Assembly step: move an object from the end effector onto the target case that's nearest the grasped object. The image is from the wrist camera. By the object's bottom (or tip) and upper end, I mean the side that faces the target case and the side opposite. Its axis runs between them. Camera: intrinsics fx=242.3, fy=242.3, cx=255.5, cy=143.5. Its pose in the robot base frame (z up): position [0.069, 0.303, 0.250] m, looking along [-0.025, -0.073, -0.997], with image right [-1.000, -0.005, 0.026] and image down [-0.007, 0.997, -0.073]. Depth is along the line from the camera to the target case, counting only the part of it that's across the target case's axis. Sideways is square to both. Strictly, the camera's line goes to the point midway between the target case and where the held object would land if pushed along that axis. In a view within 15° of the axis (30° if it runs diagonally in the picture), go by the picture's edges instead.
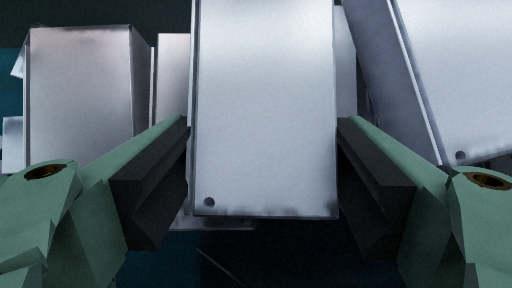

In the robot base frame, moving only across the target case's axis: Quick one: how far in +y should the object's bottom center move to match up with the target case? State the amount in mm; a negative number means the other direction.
-5

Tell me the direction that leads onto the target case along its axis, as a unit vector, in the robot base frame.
[0.00, 0.00, -1.00]

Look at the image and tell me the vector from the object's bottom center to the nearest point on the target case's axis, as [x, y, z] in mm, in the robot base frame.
[-24.1, -4.7, 0.0]

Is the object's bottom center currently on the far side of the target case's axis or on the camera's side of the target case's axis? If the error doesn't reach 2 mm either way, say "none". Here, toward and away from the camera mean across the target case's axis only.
camera's side

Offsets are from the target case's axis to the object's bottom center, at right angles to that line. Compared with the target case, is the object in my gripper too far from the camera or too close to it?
It's too close to the camera.

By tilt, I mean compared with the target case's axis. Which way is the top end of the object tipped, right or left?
It's tipped left.

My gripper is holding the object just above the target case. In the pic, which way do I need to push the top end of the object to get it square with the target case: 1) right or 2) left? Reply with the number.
1

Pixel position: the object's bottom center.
(263, 103)

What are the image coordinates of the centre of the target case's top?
(310, 96)

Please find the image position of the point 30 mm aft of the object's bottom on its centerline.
(261, 82)

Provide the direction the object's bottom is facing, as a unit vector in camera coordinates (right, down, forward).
[0.06, 0.09, 0.99]

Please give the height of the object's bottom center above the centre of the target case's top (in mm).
4 mm

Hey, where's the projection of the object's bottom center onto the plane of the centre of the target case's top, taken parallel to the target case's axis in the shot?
(263, 105)
